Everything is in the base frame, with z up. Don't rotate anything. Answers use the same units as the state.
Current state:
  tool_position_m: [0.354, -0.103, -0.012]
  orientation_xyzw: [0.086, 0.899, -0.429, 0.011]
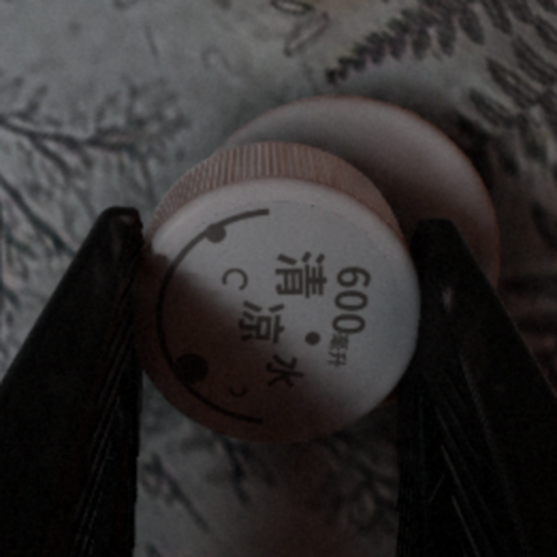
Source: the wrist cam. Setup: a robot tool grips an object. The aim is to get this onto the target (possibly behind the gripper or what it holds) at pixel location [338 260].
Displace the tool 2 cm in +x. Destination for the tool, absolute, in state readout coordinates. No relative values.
[0.374, -0.103, -0.012]
